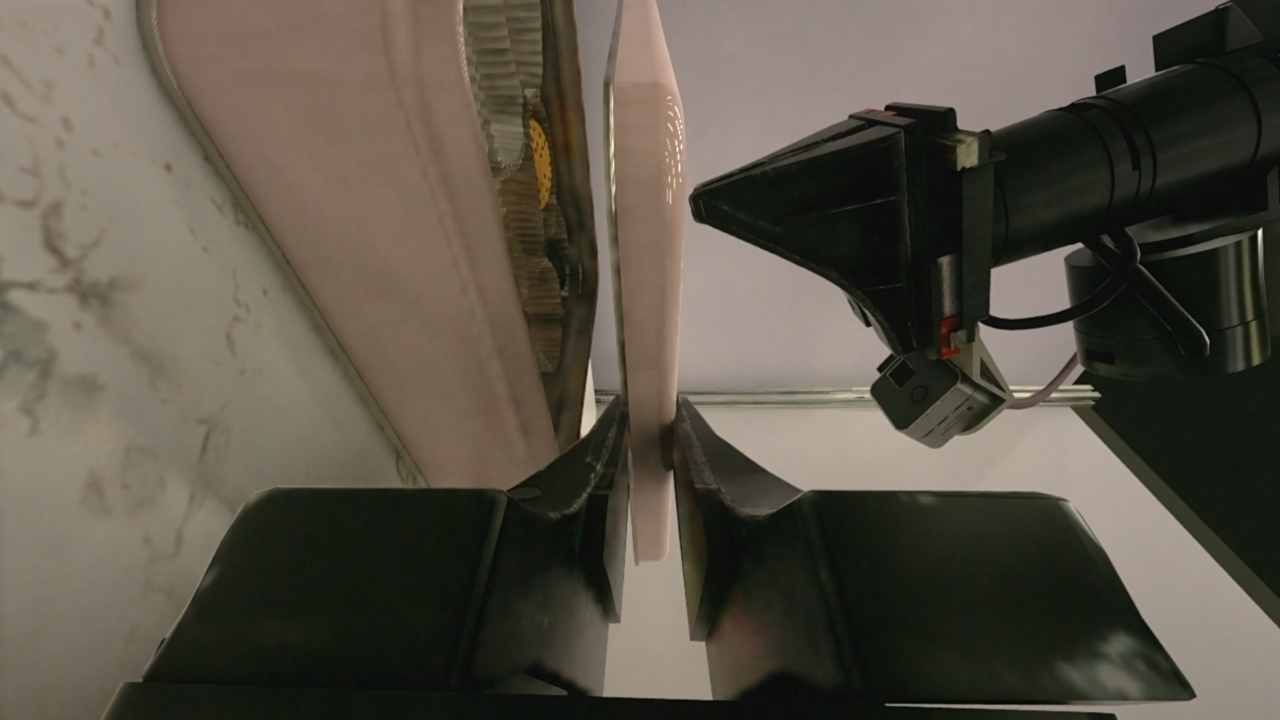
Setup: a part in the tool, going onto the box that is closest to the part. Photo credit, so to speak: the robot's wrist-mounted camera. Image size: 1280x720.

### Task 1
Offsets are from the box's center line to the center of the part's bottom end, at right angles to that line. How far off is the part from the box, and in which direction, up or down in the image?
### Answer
25.4 mm down
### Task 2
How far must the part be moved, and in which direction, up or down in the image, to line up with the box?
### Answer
25.4 mm up
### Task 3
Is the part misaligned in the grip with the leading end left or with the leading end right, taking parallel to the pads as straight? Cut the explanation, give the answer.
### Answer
Left
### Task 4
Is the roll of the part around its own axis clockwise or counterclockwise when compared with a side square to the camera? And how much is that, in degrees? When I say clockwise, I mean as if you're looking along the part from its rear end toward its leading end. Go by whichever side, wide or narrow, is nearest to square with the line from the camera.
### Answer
34.4 degrees counterclockwise
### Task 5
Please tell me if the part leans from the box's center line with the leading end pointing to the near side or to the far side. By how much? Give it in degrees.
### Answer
0.7 degrees to the near side
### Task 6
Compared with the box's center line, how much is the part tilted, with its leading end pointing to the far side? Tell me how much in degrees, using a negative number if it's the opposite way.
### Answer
-0.7
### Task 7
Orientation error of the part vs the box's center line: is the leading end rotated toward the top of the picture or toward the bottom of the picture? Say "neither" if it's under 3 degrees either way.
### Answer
neither
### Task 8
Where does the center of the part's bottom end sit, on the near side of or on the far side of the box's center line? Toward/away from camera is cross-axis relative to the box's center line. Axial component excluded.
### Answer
Near side
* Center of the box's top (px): (570, 220)
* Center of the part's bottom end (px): (628, 279)
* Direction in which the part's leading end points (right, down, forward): [-1.00, 0.02, 0.01]
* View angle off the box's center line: 80.8 degrees
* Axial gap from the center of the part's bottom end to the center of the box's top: 26.1 mm
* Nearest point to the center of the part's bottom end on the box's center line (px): (628, 219)
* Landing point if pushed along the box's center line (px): (568, 279)
